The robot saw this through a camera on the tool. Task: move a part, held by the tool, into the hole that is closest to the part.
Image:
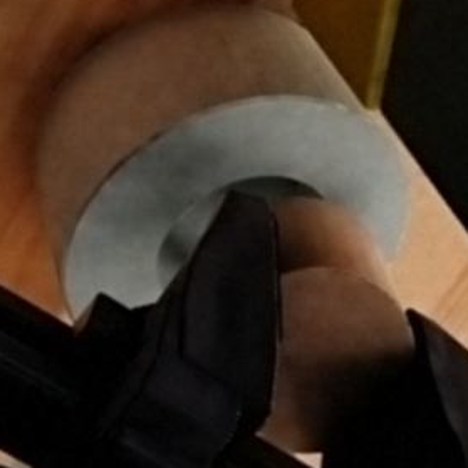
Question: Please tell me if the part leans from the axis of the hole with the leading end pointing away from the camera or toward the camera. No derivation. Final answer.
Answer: Away
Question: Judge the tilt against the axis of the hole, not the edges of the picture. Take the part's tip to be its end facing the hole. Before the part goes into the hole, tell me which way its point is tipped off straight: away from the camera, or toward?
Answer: Away
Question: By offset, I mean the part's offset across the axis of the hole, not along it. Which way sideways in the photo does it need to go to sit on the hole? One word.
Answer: left
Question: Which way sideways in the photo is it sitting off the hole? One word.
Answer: right
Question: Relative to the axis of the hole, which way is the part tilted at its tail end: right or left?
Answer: Left
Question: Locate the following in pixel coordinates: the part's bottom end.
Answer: (297, 277)
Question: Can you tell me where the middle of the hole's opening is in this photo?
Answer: (248, 249)
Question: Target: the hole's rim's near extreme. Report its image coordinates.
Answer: (216, 188)
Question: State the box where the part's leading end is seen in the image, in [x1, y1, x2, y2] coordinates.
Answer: [210, 196, 383, 355]
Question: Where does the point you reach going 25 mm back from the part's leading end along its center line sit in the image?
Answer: (309, 352)
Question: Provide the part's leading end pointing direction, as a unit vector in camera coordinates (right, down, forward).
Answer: [-0.14, -0.25, 0.96]
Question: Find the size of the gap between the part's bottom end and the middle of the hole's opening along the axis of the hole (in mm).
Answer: 9.7 mm
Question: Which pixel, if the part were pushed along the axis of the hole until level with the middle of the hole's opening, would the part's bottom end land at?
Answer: (278, 239)
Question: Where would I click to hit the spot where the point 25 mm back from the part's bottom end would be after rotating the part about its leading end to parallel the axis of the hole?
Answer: (356, 393)
